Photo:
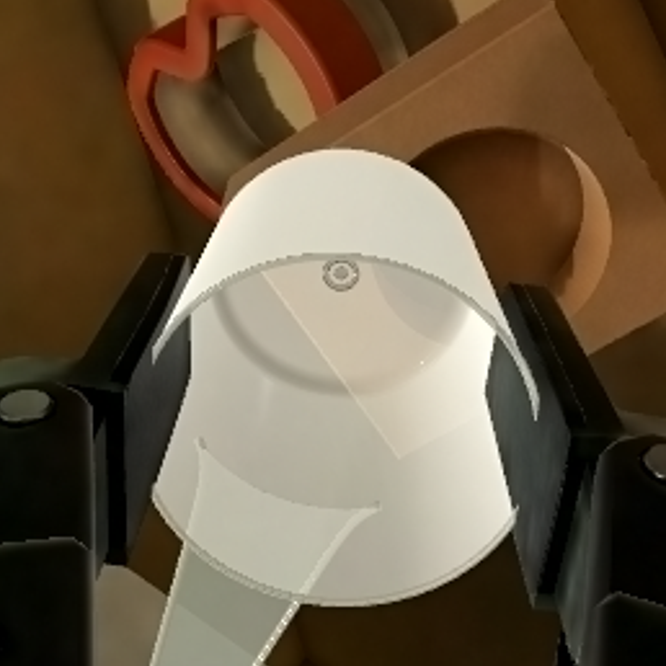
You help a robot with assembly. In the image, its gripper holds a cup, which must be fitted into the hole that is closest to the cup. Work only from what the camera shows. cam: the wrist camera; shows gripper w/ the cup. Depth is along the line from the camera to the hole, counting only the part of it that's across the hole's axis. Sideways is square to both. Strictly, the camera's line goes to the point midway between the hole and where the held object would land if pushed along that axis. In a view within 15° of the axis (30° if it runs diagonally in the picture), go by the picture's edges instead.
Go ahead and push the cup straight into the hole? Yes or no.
No. Tilt the cup's rear end 3° right, pivoting on its leading end. Move the cup 27.1 mm right and 14.6 mm farther from the camera. Then guide it straight in.
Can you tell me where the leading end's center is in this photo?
[340, 272]
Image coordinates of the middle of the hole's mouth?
[490, 244]
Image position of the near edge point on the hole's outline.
[455, 134]
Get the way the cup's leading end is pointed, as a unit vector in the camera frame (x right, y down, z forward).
[0.07, -0.31, 0.95]
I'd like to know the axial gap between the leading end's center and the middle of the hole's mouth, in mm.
23.9
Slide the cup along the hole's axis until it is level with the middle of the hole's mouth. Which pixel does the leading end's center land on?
[335, 223]
